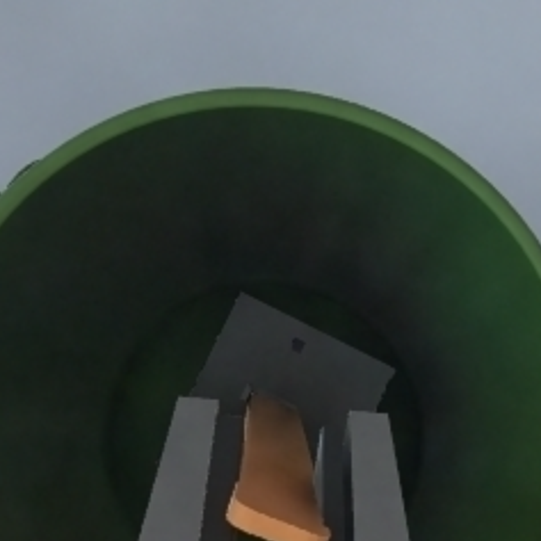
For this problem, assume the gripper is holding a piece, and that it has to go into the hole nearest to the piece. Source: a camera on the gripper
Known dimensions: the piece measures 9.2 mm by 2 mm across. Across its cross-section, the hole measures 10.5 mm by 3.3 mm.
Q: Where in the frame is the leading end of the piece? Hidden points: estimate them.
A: (273, 406)

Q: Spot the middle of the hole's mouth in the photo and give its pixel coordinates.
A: (269, 402)

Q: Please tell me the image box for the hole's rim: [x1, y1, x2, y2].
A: [240, 382, 298, 423]

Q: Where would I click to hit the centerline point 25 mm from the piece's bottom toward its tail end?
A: (274, 430)

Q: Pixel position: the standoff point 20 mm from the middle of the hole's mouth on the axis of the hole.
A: (269, 395)

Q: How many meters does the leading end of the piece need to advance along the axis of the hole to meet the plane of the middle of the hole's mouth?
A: Hard to tell when looking along the axis: about 0.0000 to 0.0100 m. A side view would help.

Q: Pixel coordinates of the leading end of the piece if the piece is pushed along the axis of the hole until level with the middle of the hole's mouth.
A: (273, 407)

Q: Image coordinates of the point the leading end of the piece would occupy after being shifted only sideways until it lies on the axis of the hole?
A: (269, 401)

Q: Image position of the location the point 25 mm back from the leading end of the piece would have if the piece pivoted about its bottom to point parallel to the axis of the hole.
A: (274, 397)

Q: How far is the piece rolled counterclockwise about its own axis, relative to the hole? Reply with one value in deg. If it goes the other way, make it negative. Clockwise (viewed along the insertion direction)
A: +4

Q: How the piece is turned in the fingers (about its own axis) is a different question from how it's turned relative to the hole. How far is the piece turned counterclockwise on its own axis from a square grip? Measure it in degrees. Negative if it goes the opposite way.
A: -18

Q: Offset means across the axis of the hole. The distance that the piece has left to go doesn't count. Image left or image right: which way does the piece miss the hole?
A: Image right

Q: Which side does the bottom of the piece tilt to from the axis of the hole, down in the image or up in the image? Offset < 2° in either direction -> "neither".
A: Up

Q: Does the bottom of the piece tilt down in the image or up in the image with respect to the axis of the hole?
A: Up
